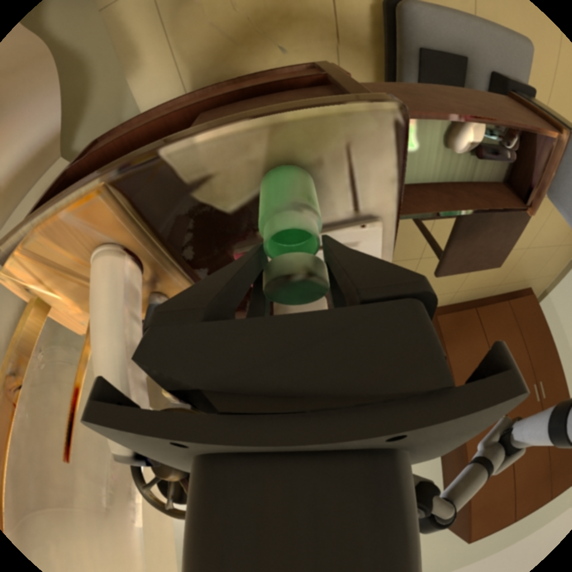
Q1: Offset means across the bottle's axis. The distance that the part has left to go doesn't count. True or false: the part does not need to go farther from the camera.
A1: True
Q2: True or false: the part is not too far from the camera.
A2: False
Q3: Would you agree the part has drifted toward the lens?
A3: No
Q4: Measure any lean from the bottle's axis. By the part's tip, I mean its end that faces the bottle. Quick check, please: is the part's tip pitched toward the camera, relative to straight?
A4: Yes
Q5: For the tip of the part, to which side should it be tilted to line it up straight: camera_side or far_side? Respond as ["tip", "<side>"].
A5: ["tip", "far_side"]
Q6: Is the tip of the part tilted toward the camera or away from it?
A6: toward
